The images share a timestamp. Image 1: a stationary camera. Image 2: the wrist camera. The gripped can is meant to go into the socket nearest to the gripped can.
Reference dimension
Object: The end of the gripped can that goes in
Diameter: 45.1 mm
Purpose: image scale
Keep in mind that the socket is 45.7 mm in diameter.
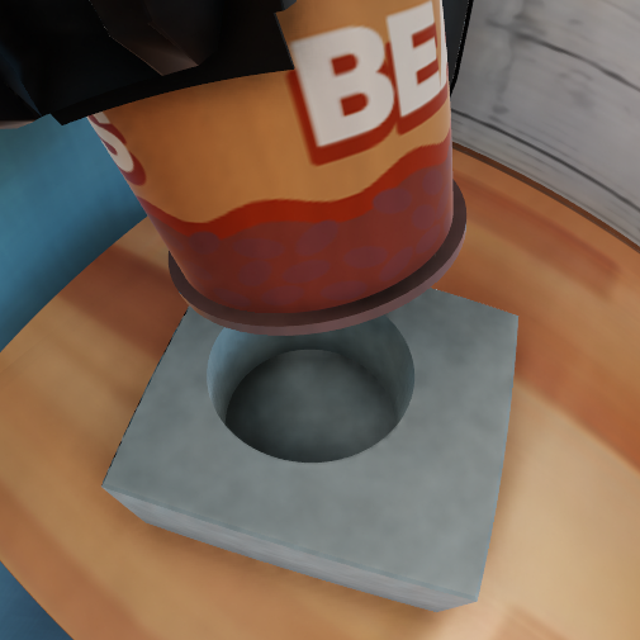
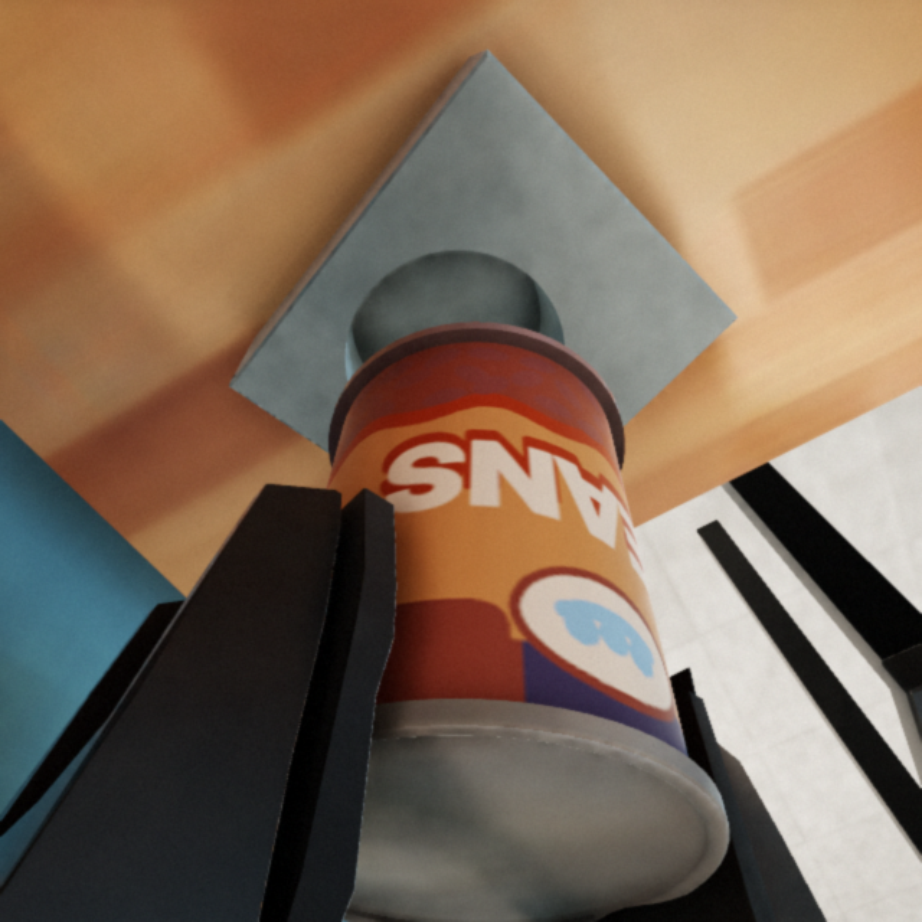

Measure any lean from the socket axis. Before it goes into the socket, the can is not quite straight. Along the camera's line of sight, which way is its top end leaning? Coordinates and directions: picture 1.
Away from the camera
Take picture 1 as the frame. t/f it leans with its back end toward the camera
false
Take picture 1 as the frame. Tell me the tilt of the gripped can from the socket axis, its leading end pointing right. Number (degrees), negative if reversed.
+12
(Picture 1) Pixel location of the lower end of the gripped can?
[312, 220]
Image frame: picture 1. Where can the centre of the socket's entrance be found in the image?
[310, 365]
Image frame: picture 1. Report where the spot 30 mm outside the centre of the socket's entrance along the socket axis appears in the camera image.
[311, 268]
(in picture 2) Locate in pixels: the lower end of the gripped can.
[475, 452]
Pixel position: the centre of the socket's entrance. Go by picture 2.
[456, 363]
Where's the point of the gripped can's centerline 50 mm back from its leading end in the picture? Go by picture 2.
[470, 771]
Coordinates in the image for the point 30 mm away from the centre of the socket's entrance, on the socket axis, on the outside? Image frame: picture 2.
[471, 426]
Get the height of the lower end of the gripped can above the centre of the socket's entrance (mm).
40 mm
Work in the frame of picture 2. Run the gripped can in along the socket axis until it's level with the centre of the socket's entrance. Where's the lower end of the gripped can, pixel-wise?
[454, 361]
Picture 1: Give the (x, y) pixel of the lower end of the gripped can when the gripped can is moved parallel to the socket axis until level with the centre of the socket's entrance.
[311, 363]
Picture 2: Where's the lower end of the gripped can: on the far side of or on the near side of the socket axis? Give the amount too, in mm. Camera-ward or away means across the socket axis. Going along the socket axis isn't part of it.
0 mm
